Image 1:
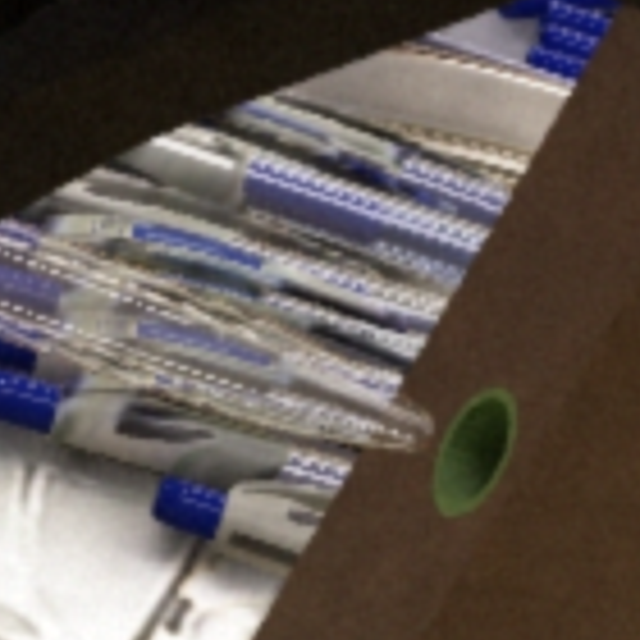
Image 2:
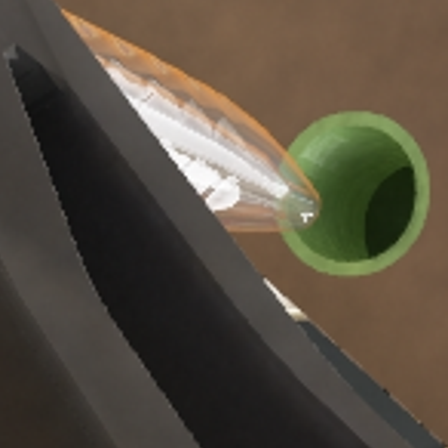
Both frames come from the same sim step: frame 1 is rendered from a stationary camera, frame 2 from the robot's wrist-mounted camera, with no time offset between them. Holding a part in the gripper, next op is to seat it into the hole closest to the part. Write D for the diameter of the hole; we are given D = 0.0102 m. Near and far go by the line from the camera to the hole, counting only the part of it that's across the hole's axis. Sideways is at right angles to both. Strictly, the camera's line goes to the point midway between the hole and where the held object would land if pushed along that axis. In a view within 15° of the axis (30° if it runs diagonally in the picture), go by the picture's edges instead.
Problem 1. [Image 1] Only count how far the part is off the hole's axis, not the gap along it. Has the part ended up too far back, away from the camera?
No
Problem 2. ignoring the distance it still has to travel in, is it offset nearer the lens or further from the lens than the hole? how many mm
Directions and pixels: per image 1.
nearer the lens, 2.4 mm
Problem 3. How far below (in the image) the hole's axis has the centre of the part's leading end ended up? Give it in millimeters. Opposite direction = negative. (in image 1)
0.4
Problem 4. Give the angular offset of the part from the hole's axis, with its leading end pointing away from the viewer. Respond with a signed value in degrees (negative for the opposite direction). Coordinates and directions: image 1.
-0.5
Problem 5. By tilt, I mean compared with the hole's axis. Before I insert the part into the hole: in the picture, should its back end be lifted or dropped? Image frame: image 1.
Lifted
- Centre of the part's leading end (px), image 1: (422,432)
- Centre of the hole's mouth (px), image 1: (474,451)
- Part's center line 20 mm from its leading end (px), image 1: (224,359)
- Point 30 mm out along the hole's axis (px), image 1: (192,317)
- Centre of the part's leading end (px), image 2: (298,206)
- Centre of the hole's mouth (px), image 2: (351,193)
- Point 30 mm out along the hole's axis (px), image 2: (192,120)
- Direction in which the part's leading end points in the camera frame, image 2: [0.44, 0.30, 0.84]
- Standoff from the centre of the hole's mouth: 6.8 mm
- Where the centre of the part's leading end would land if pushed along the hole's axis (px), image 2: (331,220)
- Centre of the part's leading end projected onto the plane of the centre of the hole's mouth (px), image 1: (484,462)
